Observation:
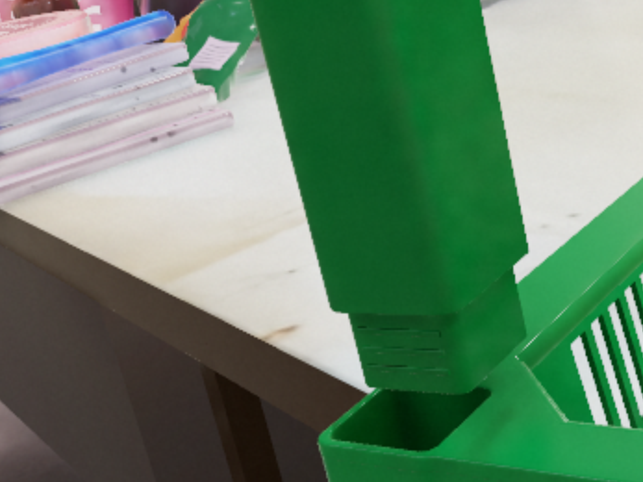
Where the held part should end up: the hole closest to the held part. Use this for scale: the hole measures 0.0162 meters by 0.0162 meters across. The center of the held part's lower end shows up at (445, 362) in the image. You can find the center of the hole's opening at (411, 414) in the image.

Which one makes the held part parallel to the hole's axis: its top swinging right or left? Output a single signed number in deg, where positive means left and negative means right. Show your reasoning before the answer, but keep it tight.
Leading end at (445, 362)
30 mm back along its center line: (392, 134)
If it were straight, that would be at (396, 134)
The difference has a component of 3.9 px left
At about 8.54 px/mm, that's 3.9 / 8.54 = 0.5 mm
Its top leans asin(0.5 / 30) = 1° that way, so its leading end points right
Answer: -1

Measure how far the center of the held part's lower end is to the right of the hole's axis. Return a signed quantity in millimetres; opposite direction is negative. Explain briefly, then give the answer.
Leading end at (445, 362), hole at (411, 414)
Gap along the axis ≈ 6.1 mm
Pushed straight in, it lands at (454, 406)
Its miss has a component of 43.9 px right
Scale that way ≈ 7.84 px/mm
Offset = 43.9 / 7.84 = 5.6 mm
Answer: 5.6

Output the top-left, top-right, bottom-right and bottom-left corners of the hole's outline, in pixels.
(324, 438), (394, 380), (496, 390), (430, 453)

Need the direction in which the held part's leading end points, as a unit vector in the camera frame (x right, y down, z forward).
[0.21, 0.91, 0.35]

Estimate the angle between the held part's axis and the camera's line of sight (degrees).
66

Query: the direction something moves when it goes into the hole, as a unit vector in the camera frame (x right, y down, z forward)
[0.19, 0.91, 0.36]
